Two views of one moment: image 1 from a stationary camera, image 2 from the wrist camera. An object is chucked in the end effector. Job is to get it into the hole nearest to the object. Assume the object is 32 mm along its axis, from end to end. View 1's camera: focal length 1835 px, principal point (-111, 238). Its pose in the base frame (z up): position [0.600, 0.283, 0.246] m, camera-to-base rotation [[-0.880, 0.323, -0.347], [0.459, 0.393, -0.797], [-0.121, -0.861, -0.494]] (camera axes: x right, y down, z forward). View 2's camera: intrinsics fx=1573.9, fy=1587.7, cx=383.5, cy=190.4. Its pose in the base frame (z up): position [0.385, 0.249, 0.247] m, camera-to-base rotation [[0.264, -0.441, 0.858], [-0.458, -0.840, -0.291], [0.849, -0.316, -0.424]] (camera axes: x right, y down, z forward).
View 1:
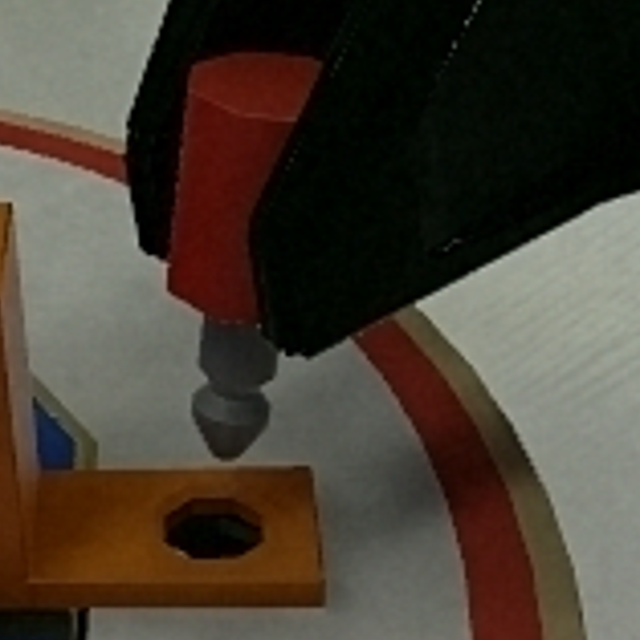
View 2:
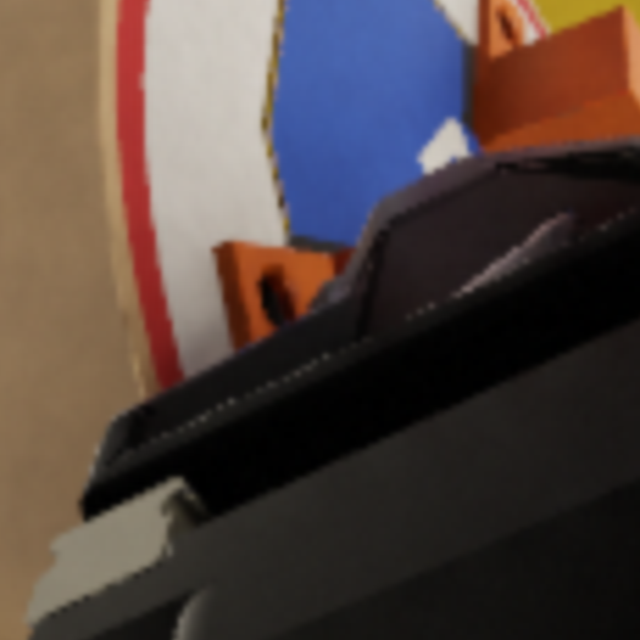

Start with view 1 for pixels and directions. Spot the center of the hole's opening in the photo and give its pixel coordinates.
(213, 520)

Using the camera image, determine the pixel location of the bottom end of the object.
(224, 454)

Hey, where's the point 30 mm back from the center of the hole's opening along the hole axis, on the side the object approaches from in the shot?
(198, 185)

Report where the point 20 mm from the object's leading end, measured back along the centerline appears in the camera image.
(256, 228)

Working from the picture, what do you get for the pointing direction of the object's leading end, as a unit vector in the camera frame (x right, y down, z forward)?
[-0.03, 0.88, 0.47]

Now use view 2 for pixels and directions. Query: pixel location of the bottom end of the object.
(313, 311)

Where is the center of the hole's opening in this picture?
(281, 301)

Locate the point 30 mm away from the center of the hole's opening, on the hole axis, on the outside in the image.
(505, 222)

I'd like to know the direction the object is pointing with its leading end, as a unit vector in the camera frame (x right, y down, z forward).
[-0.78, 0.28, 0.56]

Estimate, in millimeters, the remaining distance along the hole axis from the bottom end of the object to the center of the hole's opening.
4.5 mm

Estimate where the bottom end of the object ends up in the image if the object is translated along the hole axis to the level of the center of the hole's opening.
(281, 322)

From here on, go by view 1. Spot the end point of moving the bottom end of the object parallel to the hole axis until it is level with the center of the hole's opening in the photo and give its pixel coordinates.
(226, 499)

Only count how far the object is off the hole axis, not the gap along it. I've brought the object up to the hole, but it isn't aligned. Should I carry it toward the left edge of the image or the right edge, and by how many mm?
The left edge, 1.1 mm

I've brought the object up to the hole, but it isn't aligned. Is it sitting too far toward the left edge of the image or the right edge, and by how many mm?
The right edge, 1.1 mm

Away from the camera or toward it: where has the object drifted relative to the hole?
Away from it

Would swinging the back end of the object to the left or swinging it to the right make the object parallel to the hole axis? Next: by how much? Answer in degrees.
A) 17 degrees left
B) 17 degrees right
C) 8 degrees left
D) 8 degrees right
C

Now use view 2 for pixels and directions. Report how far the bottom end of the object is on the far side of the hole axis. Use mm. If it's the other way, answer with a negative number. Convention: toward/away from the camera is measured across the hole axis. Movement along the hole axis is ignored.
-1.6
